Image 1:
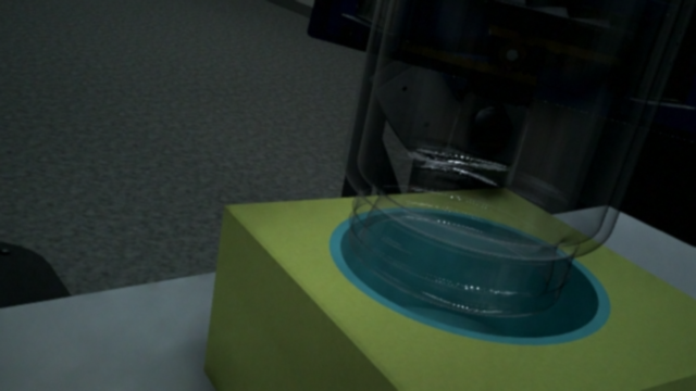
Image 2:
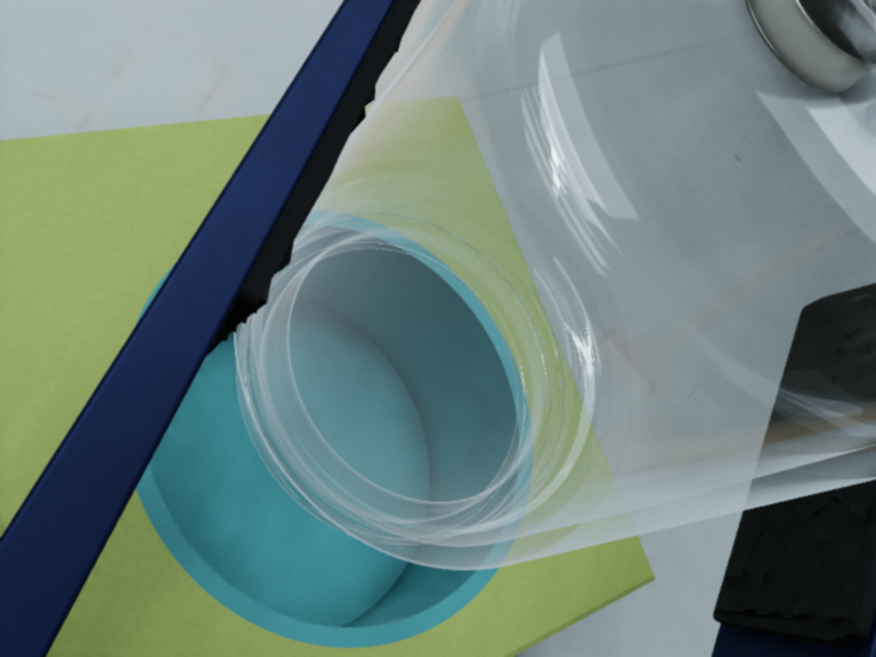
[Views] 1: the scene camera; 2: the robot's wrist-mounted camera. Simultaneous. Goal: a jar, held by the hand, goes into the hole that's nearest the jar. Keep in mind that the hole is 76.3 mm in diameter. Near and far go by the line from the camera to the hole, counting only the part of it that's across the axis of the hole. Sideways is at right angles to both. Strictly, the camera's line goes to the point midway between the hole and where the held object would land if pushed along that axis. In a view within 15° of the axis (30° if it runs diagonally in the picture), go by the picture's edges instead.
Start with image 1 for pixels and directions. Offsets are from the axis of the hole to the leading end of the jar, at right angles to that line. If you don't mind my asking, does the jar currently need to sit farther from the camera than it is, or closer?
farther
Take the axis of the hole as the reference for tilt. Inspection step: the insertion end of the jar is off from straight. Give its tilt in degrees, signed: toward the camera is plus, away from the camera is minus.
2°
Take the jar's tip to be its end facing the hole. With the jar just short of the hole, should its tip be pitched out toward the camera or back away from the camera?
Back away from the camera
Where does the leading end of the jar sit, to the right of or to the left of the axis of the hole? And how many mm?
4.5 mm left
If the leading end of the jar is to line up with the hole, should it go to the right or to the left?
right
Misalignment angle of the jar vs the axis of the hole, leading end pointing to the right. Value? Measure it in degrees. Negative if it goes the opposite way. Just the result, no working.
-2
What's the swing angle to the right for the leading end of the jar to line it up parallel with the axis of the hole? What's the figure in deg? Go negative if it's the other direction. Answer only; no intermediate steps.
2
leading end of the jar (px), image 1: (452, 262)
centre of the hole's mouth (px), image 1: (467, 265)
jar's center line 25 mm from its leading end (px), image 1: (476, 181)
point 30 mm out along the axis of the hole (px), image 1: (492, 171)
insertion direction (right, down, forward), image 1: [-0.17, 0.92, 0.36]
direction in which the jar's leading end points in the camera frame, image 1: [-0.22, 0.92, 0.34]
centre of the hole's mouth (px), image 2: (349, 413)
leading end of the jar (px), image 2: (391, 382)
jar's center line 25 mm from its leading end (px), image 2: (454, 341)
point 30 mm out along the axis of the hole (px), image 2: (428, 365)
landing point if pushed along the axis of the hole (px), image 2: (383, 387)
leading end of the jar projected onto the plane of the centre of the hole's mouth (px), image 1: (449, 273)
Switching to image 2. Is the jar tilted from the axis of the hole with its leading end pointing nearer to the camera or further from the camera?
further
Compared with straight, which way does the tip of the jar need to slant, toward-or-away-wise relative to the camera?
Toward the camera
